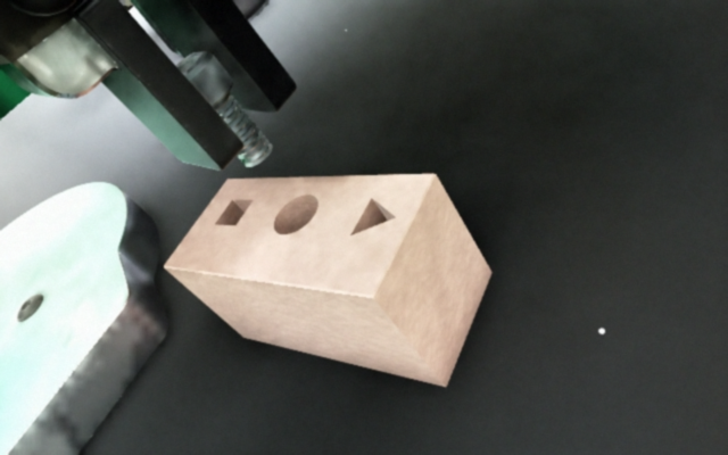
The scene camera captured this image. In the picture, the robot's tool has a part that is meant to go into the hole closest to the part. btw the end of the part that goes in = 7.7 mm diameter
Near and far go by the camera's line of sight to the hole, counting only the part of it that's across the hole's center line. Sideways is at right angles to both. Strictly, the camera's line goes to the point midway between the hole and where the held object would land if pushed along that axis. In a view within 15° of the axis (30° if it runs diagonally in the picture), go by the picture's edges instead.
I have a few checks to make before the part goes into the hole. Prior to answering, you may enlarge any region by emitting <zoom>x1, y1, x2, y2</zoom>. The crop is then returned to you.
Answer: <zoom>130, 20, 420, 310</zoom>
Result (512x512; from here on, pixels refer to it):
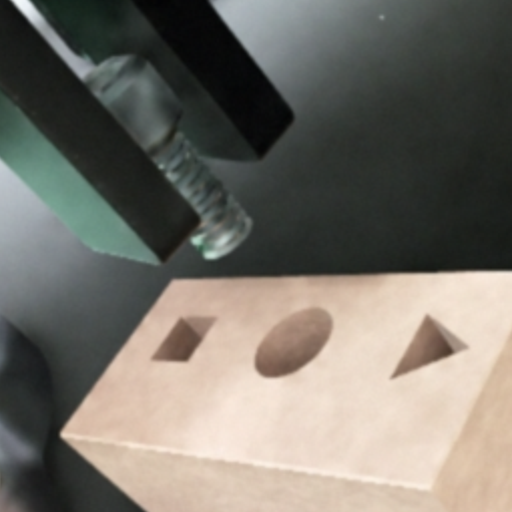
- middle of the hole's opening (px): (293, 342)
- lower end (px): (227, 237)
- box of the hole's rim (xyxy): [254, 307, 333, 378]
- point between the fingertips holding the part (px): (195, 183)
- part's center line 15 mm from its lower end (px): (152, 147)
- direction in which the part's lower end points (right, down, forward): [0.49, 0.65, 0.59]
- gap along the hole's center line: 20 mm
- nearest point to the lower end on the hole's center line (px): (209, 242)

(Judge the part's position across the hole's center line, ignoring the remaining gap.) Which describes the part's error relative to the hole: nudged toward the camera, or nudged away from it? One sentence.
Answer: It's nudged toward the camera.

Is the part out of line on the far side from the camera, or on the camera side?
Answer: On the camera side, 2 mm.

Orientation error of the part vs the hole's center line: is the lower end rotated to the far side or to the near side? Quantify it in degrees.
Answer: 2 deg to the near side
